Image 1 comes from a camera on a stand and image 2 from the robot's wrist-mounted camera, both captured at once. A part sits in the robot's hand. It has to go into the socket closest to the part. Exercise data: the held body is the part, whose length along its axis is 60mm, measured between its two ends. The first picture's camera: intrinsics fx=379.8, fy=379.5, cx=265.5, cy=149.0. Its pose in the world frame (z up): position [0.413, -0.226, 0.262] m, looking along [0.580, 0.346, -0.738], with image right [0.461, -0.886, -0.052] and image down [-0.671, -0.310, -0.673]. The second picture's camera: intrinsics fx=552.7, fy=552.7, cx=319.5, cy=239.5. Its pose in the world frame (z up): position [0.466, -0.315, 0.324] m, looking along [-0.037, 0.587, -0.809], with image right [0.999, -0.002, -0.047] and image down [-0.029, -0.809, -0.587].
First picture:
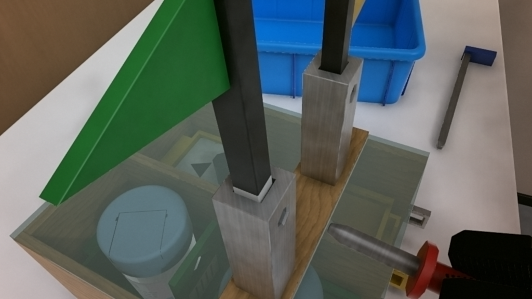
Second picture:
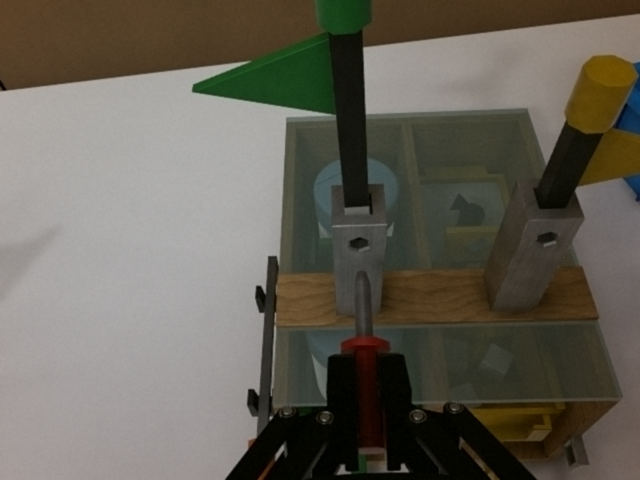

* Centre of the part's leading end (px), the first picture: x=328, y=227
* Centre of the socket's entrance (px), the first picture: x=283, y=217
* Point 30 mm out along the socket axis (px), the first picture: x=372, y=254
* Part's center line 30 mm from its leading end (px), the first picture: x=426, y=272
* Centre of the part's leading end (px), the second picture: x=361, y=272
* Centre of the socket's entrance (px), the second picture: x=359, y=244
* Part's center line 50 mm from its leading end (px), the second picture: x=368, y=416
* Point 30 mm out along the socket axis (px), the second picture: x=363, y=315
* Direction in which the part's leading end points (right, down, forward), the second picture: [0.00, -0.86, 0.51]
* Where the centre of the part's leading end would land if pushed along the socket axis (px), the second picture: x=359, y=236
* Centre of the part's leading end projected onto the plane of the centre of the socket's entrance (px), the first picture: x=283, y=209
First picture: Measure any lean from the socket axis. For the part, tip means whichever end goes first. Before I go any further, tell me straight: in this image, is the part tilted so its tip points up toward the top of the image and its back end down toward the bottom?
Yes
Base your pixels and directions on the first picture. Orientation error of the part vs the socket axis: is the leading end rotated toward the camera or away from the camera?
Toward
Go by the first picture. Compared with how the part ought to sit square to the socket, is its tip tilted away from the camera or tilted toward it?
Toward it
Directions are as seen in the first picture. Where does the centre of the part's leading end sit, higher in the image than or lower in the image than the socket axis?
Higher
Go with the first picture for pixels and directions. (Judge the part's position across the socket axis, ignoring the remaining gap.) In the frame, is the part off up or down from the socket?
up
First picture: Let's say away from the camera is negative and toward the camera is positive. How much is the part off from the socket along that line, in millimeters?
+4 mm
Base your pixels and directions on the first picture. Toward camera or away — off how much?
4 mm toward the camera.
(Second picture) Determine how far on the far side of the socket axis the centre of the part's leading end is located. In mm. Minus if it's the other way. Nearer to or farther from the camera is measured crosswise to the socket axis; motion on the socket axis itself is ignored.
-5
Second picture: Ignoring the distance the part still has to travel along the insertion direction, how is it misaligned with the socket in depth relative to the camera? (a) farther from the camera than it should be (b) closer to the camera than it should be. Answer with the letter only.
b
